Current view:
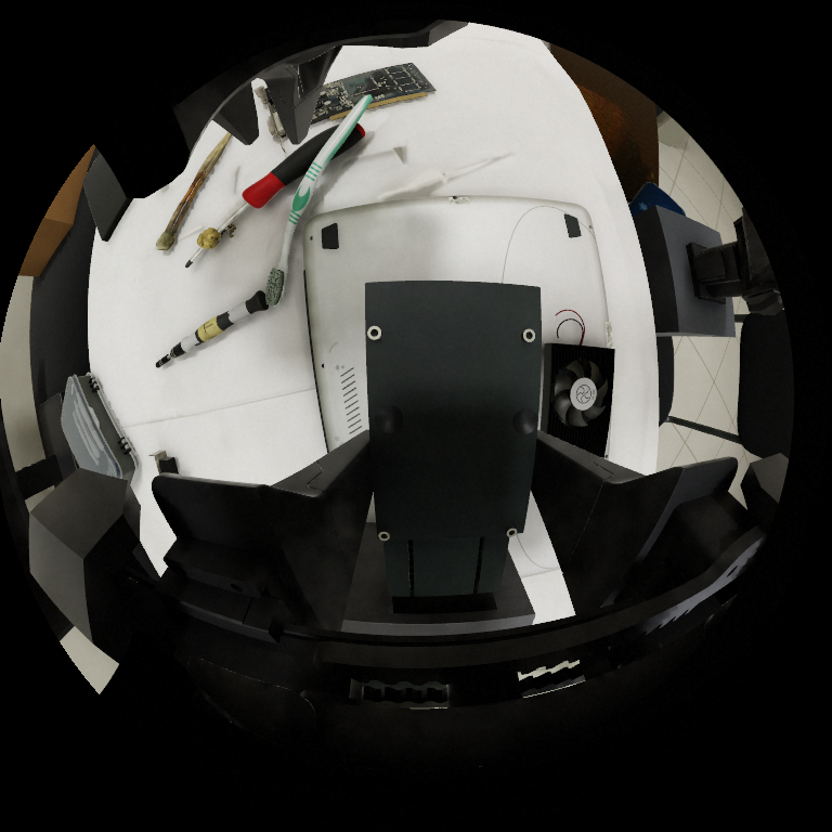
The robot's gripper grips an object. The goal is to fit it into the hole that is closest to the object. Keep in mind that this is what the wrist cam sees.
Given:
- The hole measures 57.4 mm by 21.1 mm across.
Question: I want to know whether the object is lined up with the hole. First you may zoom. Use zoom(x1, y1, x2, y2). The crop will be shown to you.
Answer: zoom(220, 200, 720, 700)
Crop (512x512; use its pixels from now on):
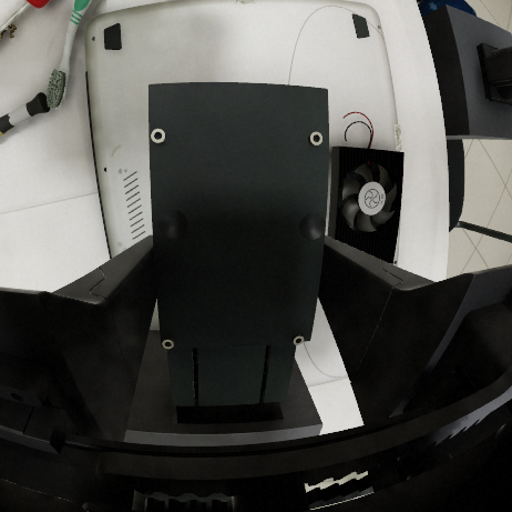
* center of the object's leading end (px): [228, 391]
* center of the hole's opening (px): [227, 409]
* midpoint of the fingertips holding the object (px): [230, 247]
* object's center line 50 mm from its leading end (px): [232, 310]
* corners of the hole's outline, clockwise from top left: [175, 395], [276, 392], [284, 419], [172, 423]
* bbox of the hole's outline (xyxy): [172, 392, 284, 423]
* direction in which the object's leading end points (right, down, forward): [0.01, 0.98, 0.22]
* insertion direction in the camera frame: [0.00, 0.98, 0.21]
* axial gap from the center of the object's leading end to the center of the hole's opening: 12.4 mm
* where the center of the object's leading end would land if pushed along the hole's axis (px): [227, 406]

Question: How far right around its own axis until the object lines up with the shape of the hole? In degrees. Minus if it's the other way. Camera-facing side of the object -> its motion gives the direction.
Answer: 0

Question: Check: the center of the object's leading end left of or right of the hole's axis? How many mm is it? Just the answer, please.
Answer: left, 0.3 mm

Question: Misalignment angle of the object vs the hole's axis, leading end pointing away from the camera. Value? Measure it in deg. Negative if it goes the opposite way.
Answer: 1

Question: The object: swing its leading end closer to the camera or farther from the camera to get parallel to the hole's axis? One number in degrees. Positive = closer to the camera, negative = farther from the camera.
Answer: 1

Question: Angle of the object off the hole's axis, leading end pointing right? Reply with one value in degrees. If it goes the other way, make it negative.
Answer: 1

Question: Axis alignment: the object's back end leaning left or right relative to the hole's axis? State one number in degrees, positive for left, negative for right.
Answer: 1

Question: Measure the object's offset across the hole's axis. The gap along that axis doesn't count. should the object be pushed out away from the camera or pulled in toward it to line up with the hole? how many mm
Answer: pulled in toward the camera, 1.6 mm

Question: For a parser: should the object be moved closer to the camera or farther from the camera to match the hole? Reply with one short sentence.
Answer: It should be moved closer to the camera.

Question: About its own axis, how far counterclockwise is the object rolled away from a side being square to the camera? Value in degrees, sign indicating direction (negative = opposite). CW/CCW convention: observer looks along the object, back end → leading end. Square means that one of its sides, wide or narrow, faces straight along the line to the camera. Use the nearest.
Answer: 6
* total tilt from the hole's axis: 1 degree
